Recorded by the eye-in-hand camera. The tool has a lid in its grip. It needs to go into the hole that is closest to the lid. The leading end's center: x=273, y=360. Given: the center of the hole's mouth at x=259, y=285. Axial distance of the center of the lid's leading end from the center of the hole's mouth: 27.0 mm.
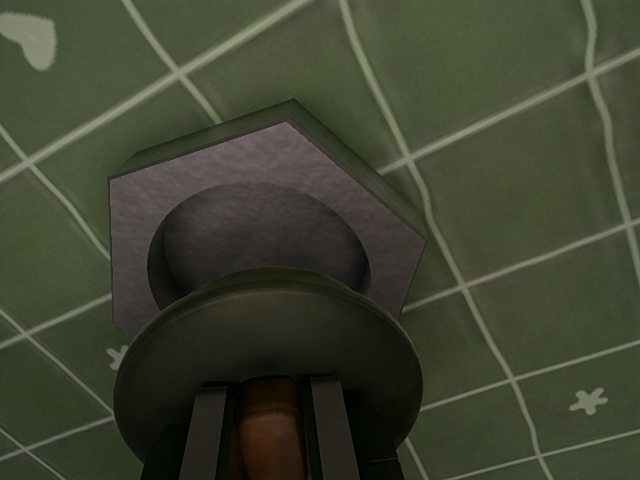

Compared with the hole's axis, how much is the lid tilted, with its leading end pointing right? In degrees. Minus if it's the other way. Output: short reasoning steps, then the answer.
Leading end at x=273, y=360
20 mm back along its center line: x=274, y=439
If it were straight, that would be at x=259, y=440
The difference has a component of 13.9 px right
At about 5.55 px/mm, that's 13.9 / 5.55 = 2.5 mm
Its tail end leans asin(2.5 / 20) = 7° that way, so its leading end points left
Answer: -7
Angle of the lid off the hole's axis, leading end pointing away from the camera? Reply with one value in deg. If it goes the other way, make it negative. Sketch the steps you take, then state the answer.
Leading end at x=273, y=360
20 mm back along its center line: x=274, y=439
If it were straight, that would be at x=259, y=440
The difference has a component of 2.6 px toward the camera
At about 3.6 px/mm, that's 2.6 / 3.6 = 0.7 mm
Its tail end leans asin(0.7 / 20) = 2° that way, so its leading end points away from the camera
Answer: 2
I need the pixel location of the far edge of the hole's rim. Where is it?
x=244, y=364
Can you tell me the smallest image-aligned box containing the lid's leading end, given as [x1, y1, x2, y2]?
[156, 265, 383, 435]
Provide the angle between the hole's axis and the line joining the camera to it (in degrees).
37 deg
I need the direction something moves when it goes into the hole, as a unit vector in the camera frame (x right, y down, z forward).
[0.03, -0.50, 0.87]
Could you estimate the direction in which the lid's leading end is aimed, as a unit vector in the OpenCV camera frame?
[-0.10, -0.49, 0.87]
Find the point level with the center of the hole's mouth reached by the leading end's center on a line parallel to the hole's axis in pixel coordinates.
x=285, y=287
